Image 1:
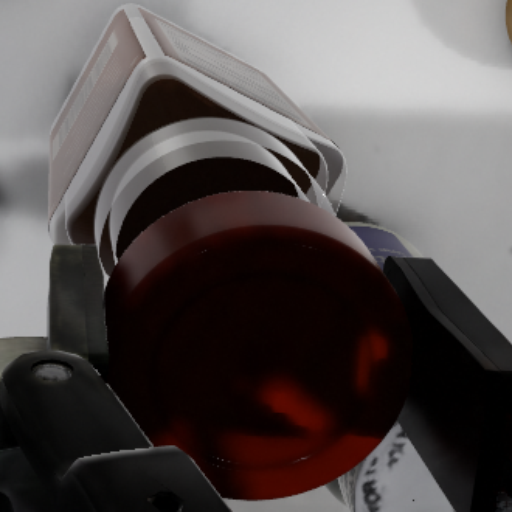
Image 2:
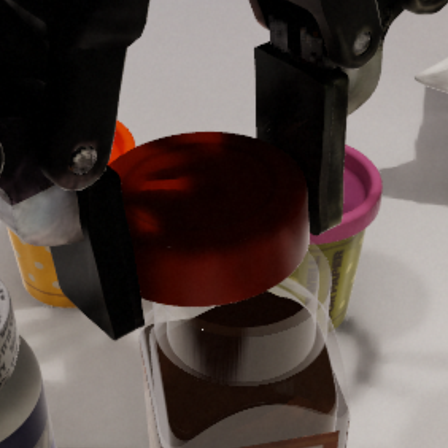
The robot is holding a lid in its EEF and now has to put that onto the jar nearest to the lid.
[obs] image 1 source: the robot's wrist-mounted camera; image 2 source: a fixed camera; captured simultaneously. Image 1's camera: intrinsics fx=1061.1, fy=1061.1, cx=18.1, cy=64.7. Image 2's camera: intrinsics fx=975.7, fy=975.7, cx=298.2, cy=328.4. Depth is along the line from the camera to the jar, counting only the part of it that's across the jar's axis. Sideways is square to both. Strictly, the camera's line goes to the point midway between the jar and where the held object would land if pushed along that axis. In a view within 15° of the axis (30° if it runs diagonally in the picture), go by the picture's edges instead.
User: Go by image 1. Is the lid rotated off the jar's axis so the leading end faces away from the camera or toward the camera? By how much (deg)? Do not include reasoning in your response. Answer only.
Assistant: 4.6 degrees toward

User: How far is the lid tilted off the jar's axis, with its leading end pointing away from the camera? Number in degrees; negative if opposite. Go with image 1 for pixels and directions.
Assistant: -4.6

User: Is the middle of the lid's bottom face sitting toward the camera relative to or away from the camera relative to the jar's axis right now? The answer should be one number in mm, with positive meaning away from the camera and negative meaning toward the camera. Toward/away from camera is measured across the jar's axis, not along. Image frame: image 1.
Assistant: 9

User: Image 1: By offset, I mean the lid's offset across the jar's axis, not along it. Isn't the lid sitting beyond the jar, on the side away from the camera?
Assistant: Yes
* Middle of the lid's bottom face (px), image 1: (241, 323)
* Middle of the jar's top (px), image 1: (220, 259)
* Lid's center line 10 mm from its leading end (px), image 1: (255, 358)
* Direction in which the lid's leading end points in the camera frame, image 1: [0.01, -0.26, 0.96]
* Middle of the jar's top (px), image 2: (241, 272)
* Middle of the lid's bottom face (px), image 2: (204, 240)
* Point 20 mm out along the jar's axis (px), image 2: (242, 195)
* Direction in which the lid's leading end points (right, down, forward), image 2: [0.02, 0.75, 0.66]
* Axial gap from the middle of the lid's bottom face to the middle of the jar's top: 5 mm
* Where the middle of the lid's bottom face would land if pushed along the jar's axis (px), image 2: (205, 257)
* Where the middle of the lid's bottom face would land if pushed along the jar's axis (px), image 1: (236, 311)

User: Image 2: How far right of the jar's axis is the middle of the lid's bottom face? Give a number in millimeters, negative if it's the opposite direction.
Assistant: -8

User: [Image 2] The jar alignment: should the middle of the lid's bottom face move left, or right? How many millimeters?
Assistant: 8 mm right

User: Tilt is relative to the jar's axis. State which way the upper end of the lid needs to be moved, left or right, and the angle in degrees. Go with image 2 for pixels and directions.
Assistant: Right, 3.8 degrees
